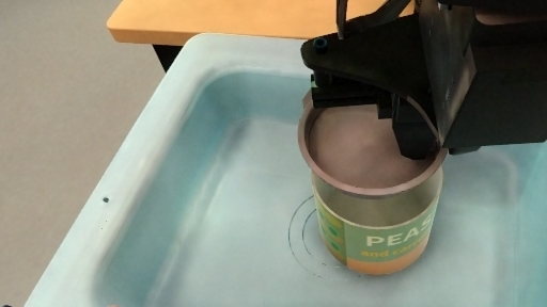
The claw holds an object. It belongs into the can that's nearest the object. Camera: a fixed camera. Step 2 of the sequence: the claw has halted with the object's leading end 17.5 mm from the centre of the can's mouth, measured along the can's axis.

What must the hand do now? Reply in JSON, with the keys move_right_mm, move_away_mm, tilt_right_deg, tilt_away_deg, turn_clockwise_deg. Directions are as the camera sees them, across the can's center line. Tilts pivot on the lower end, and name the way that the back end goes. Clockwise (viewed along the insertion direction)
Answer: {"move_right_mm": 2.5, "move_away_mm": -4.1, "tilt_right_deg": -1, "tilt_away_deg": 3, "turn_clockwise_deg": 0}
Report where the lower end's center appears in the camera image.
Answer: [370, 143]
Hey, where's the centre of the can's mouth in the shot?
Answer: [375, 171]
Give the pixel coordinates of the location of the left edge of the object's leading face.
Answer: [307, 141]
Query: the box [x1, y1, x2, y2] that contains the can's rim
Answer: [313, 124, 440, 226]
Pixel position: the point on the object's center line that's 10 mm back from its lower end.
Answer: [371, 130]
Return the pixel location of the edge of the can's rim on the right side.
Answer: [440, 173]
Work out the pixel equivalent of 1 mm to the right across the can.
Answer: 2.1
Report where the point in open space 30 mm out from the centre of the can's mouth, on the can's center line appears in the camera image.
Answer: [376, 133]
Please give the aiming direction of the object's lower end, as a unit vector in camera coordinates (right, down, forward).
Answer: [0.15, 0.55, 0.82]
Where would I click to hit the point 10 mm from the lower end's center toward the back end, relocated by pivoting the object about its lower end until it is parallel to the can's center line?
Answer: [370, 129]
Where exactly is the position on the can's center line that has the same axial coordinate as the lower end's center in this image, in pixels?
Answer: [375, 150]
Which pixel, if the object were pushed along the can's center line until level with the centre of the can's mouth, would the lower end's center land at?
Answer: [370, 164]
